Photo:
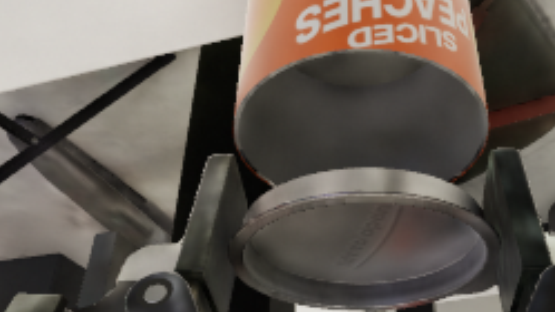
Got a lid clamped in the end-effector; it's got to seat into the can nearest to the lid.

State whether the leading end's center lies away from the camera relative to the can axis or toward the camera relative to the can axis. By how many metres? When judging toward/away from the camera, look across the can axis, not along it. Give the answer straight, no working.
Away, 0.0109 m
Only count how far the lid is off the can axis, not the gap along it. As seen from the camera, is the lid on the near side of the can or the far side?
far
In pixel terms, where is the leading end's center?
(364, 235)
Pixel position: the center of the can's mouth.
(361, 141)
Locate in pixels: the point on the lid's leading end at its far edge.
(365, 282)
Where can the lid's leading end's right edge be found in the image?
(484, 232)
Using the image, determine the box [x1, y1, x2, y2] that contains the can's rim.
[238, 51, 482, 203]
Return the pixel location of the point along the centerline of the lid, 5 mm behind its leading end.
(364, 253)
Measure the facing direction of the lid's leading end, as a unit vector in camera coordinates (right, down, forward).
[-0.02, -0.87, 0.50]
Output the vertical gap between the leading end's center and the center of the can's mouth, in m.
0.0213 m
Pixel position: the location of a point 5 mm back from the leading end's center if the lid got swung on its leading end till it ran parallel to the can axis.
(364, 253)
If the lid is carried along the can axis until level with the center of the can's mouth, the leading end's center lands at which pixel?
(362, 166)
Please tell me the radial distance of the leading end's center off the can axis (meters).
0.0109 m
